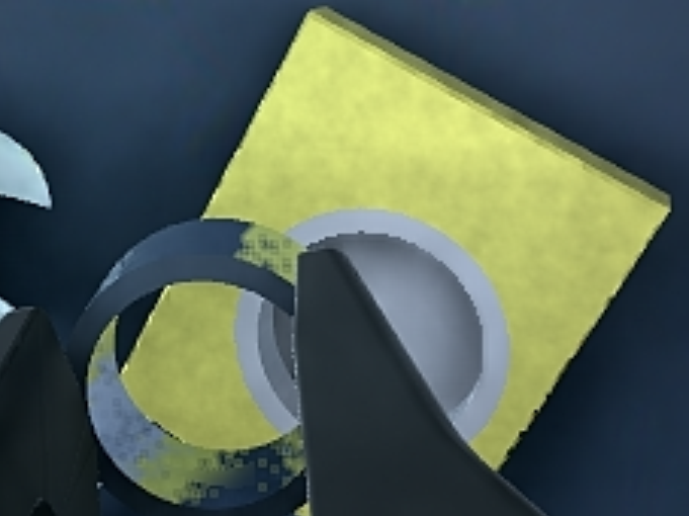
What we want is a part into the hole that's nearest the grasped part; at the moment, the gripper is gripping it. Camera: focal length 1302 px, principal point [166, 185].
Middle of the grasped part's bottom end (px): [221, 348]
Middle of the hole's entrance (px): [367, 343]
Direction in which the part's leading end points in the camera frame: [0.15, -0.22, 0.96]
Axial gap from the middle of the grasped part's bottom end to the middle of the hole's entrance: 33 mm
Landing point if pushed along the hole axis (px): [311, 258]
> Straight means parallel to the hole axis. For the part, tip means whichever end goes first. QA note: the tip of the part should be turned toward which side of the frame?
Right
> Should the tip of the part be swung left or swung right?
It should be swung right.
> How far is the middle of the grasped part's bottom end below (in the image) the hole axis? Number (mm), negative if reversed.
-9
